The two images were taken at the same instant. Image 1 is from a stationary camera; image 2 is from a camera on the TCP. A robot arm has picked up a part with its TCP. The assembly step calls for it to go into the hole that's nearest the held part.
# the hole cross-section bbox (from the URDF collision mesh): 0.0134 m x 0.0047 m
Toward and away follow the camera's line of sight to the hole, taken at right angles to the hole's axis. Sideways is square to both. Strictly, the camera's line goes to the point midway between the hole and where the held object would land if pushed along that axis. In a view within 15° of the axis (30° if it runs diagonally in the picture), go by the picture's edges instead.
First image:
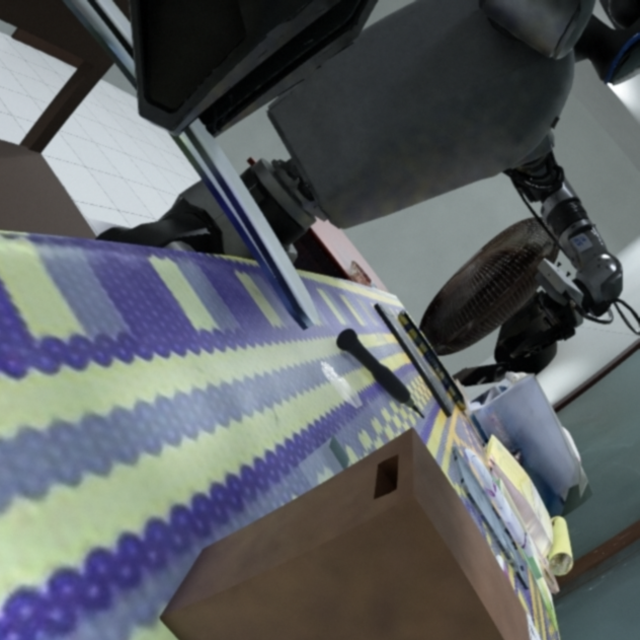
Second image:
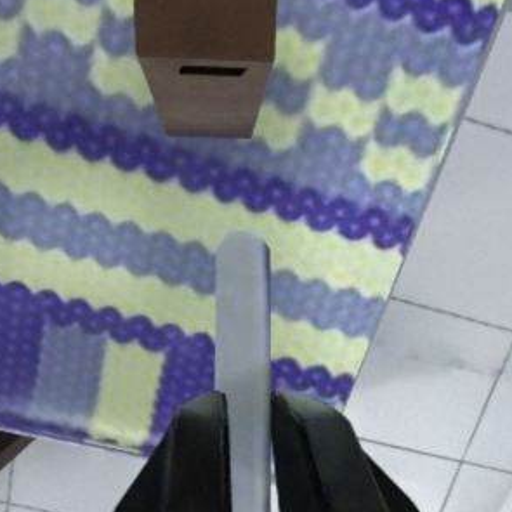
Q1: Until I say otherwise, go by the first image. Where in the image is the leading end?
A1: (311,323)
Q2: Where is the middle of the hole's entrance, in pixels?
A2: (386,475)
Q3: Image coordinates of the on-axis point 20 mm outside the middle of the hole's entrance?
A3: (318,384)
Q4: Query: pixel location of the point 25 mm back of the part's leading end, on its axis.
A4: (221,177)
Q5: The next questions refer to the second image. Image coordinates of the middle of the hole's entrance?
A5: (212,71)
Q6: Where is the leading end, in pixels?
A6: (243,231)
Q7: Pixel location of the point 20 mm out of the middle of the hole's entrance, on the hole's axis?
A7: (212,185)
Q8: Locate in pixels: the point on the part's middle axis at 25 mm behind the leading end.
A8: (242,356)
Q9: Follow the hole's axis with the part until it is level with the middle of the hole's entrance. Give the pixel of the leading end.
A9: (246,57)
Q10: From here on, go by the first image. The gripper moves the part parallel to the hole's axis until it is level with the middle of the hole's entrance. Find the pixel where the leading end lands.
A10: (421,473)
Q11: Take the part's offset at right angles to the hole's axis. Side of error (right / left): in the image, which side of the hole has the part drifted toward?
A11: Right
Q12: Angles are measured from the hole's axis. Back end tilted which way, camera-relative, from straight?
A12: Toward the camera.
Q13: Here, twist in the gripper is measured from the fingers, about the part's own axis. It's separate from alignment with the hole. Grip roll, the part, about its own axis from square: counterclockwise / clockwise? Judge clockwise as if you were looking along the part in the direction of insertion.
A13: counterclockwise
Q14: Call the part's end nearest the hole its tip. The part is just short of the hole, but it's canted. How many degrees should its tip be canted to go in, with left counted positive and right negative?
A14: -9.2°
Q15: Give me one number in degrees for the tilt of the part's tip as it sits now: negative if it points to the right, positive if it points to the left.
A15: +9.2°
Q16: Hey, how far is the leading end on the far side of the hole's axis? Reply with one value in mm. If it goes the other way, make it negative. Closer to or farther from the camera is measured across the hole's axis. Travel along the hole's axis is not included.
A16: -8.0
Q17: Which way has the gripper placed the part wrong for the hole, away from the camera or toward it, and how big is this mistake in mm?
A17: Toward the camera, 8.0 mm.
